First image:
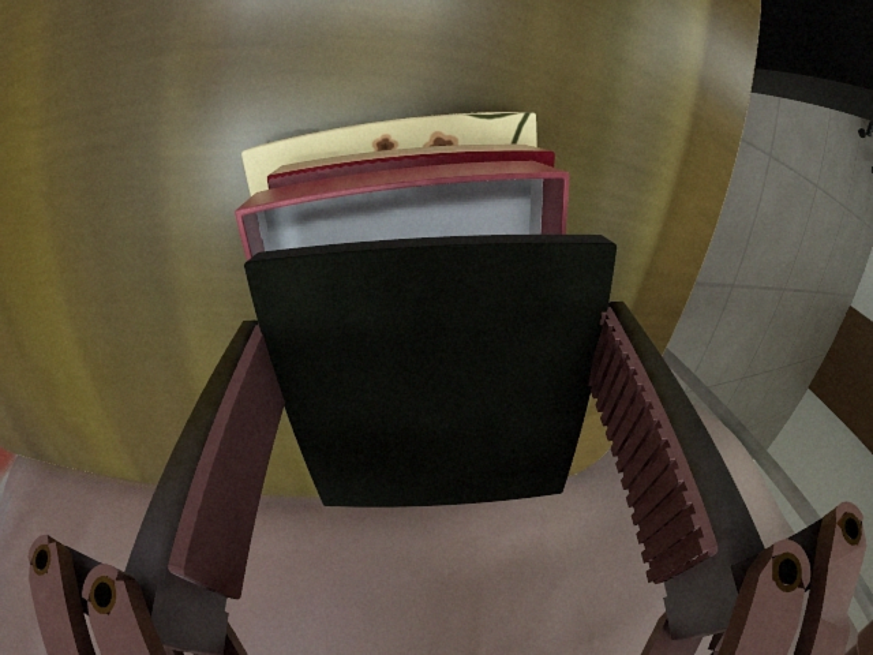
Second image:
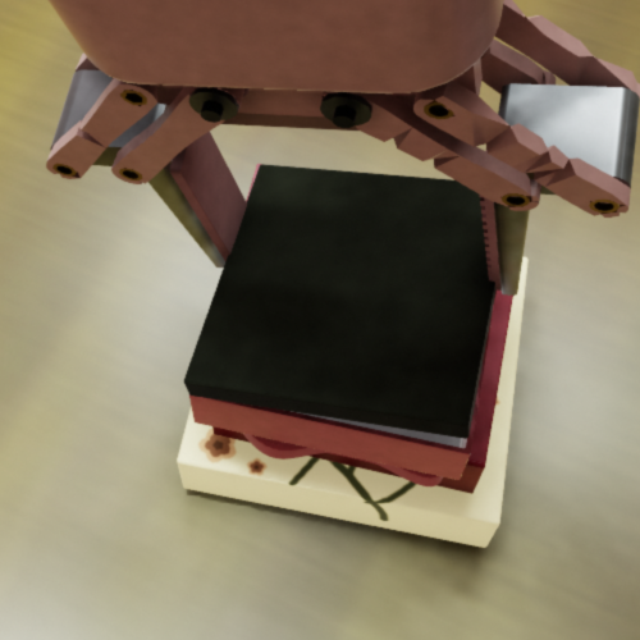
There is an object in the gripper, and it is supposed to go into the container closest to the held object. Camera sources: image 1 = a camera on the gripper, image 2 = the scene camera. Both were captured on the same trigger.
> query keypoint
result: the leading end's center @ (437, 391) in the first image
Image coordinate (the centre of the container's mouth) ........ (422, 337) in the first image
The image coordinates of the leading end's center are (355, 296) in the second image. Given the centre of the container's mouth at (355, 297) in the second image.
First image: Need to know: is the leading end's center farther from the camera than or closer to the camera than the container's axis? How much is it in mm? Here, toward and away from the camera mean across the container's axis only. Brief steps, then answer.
The first image: leading end at (437, 391), container at (422, 337)
The second image: leading end at (355, 296), container at (355, 297)
Let g be the gap along the axis, d the offset away from the first image's camera, and s the offset to the right in the first image
s ≈ -0.7 mm
In the first image it looks 14.3 mm out along the axis: 0.57 g + 0.82 d = 14.3
In the second image it looks 0.2 mm out along the axis: 0.5 g - 0.86 d + 0.07 s = 0.2
Solving: g = 13.9 mm, d = 7.8 mm
Answer: 7.8 mm farther
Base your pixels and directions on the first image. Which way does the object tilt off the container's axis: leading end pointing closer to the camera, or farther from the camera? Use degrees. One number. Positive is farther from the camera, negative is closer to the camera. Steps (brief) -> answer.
If it were straight, the object would be seen about 43° from end-on
It's seen about 38° from end-on
Its tail end leans 43 - 38 = 5° closer to the camera, so its leading end points farther from the camera
Answer: 5
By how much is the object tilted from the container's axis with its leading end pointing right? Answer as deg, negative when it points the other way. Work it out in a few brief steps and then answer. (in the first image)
Leading end at (437, 391)
10 mm back along its center line: (438, 417)
If it were straight, that would be at (446, 418)
The difference has a component of 6.5 px left
At about 4.24 px/mm, that's 6.5 / 4.24 = 1.5 mm
Its tail end leans asin(1.5 / 10) = 9° that way, so its leading end points right
Answer: 9
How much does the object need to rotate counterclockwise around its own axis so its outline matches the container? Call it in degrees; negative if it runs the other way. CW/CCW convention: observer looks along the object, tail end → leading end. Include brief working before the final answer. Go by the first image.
Across its leading end, its midline runs from (294, 395) to (580, 380)
Matched to the container, that would run from (294, 398) to (580, 378)
So it's rolled about 1° clockwise
Answer: 1
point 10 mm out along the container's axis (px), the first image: (429, 359)
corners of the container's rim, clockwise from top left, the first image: (240, 214), (565, 177), (539, 413), (318, 455)
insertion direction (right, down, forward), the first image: [-0.20, -0.52, 0.83]
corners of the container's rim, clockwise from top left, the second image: (260, 166), (505, 210), (466, 449), (193, 391)
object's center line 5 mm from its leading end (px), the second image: (353, 286)
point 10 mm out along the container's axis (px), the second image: (357, 280)
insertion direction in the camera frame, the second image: [0.04, 0.48, 0.88]
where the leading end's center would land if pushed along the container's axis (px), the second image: (352, 319)
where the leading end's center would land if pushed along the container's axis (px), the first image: (427, 359)
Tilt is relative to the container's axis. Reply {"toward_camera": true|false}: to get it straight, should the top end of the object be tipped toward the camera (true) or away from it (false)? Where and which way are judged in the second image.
{"toward_camera": true}
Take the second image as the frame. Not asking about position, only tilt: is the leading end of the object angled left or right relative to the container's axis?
right
